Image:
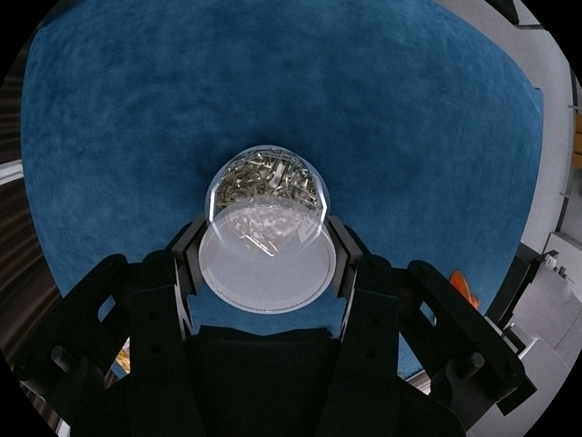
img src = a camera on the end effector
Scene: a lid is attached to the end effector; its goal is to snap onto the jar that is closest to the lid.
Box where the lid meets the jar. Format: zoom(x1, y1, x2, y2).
zoom(160, 60, 410, 310)
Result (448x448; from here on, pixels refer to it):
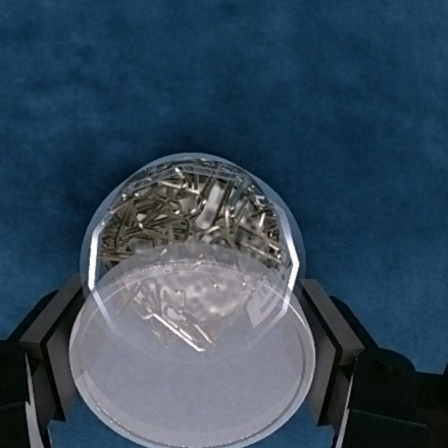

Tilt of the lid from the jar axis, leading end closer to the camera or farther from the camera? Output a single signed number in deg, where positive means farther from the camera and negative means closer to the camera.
-4

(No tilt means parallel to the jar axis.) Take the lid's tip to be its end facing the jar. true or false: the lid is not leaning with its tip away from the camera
true

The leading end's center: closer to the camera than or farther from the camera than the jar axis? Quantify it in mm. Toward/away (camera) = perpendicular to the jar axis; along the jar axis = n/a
18.9 mm farther

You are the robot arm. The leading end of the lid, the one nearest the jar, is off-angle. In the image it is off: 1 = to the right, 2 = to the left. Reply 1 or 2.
1

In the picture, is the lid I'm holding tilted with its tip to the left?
No
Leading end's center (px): (192, 353)
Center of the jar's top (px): (193, 274)
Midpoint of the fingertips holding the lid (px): (193, 309)
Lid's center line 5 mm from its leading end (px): (191, 365)
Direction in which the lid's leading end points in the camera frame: [-0.06, -0.43, 0.90]
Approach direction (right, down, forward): [-0.13, -0.36, 0.92]
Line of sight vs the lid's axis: 36°
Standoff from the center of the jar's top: 4.4 mm
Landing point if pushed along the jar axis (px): (191, 344)
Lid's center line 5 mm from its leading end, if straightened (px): (193, 364)
